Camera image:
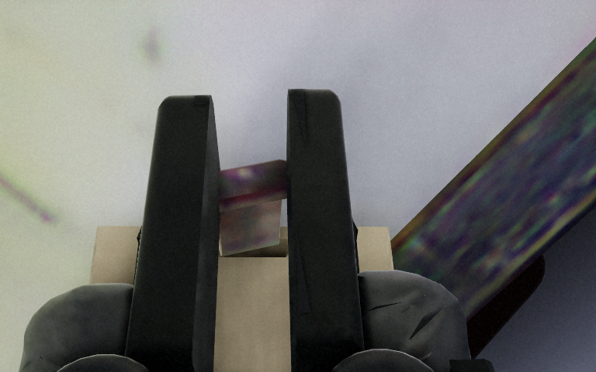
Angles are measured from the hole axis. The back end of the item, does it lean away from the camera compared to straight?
Yes
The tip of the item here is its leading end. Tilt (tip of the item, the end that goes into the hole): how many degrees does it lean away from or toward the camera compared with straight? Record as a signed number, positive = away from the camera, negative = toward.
-2°
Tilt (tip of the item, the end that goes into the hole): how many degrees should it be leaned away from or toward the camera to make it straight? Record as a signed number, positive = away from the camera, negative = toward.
2°
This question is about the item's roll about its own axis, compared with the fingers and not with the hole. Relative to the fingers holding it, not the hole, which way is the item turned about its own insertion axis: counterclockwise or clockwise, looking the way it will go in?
Counterclockwise
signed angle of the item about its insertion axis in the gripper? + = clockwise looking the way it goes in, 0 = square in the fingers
-14°
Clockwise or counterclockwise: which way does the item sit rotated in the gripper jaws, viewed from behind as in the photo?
Counterclockwise
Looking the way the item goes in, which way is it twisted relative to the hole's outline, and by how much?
Counterclockwise, 14°
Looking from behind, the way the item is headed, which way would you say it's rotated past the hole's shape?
Counterclockwise.
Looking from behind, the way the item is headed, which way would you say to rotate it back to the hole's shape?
Clockwise.
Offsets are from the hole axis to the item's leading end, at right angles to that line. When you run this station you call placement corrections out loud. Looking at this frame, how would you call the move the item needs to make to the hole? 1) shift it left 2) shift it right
2
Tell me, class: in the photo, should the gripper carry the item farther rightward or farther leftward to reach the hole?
It should carry it farther rightward.
